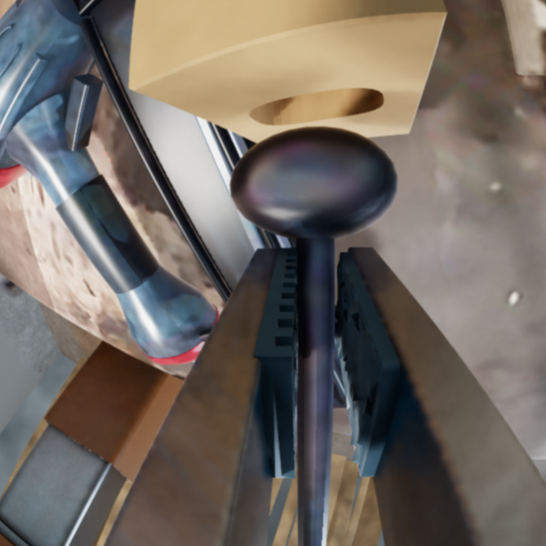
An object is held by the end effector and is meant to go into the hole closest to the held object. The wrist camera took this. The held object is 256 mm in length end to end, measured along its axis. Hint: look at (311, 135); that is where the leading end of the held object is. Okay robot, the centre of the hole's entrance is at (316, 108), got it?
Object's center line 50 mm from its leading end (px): (314, 342)
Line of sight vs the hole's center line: 71 degrees
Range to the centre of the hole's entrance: 9.8 cm
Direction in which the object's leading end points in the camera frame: [-0.01, -1.00, 0.02]
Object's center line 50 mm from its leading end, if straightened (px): (330, 332)
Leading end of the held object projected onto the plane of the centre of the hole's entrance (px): (305, 89)
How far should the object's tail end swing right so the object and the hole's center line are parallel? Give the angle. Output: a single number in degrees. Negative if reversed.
4
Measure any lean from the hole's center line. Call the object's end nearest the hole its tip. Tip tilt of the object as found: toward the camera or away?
As found, the tip is tilted 9° away from the camera.
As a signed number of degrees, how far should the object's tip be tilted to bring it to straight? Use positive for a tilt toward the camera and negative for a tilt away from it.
+9°
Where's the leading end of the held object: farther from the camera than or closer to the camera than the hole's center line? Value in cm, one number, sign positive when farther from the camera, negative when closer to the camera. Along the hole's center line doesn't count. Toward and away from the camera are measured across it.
-1.6
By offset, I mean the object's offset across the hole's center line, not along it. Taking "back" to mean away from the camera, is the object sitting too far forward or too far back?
too far forward
